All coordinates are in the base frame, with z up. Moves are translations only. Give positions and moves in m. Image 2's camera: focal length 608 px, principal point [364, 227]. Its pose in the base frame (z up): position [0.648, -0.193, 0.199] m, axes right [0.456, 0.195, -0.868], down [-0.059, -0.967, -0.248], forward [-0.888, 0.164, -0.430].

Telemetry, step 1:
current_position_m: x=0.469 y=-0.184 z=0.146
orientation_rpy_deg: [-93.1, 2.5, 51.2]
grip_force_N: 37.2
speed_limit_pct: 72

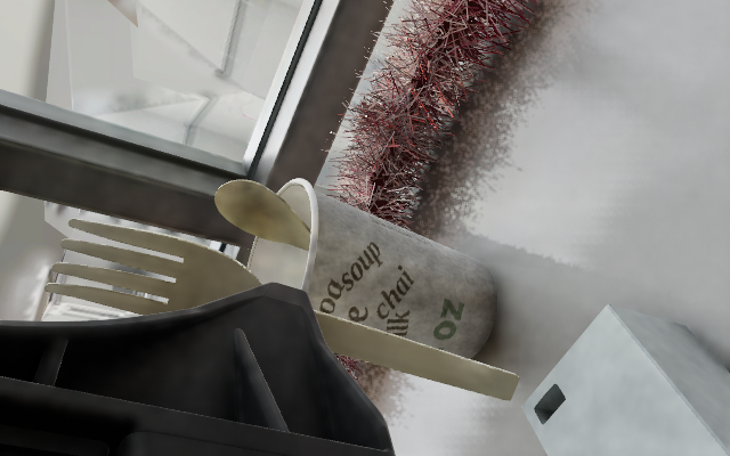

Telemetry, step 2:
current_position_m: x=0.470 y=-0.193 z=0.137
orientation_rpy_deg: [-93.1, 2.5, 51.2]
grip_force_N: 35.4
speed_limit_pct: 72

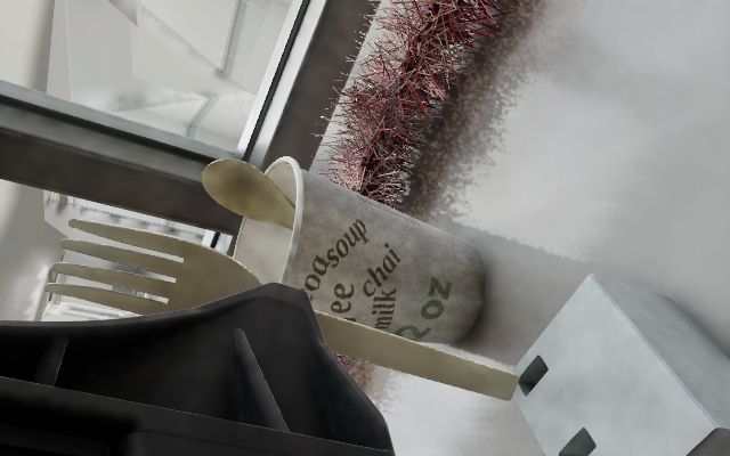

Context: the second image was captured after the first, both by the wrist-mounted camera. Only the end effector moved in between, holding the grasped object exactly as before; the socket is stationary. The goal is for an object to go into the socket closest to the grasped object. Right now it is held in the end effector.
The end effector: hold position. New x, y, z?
x=0.470 y=-0.193 z=0.137

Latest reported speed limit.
72%

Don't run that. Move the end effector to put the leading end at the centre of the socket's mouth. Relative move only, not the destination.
x=0.000 y=0.005 z=-0.008

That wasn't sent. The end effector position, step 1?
x=0.469 y=-0.184 z=0.146
